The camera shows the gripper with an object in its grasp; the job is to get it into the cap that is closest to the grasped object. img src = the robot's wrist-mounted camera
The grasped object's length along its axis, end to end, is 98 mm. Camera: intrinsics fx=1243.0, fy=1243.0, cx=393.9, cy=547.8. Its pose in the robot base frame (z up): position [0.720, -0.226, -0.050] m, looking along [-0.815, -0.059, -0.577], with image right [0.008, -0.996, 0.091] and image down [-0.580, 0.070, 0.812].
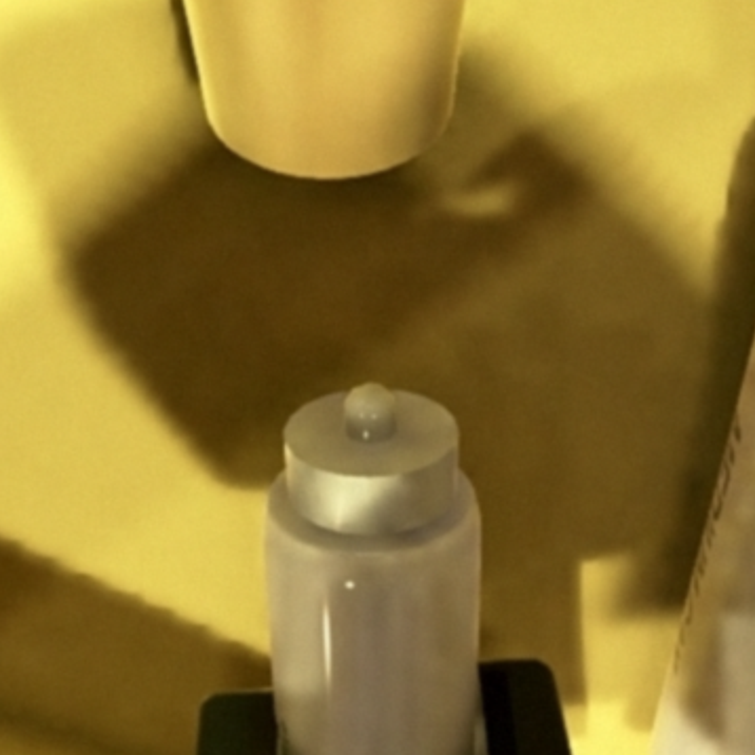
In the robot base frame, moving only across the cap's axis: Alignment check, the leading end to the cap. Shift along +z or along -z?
-z
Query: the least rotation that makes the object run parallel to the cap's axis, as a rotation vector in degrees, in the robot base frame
[0, -19, 1]
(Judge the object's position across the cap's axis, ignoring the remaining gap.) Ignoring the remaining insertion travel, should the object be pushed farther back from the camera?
Yes.
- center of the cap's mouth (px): (330, 102)
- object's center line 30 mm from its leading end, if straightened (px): (372, 617)
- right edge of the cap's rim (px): (440, 100)
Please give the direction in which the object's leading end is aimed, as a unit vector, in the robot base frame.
[0.95, -0.01, -0.32]
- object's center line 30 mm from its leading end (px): (377, 706)
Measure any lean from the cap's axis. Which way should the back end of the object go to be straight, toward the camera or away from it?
Away from the camera, by 19°.
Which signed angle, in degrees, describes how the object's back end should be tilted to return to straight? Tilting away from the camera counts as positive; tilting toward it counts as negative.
+19°
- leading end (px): (369, 386)
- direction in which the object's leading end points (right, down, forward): [-0.01, -0.81, -0.58]
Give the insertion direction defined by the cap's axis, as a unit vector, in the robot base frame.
[1.00, 0.00, 0.00]
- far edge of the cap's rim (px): (329, 37)
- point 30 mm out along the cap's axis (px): (343, 433)
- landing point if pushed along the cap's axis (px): (367, 159)
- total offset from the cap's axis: 6 mm
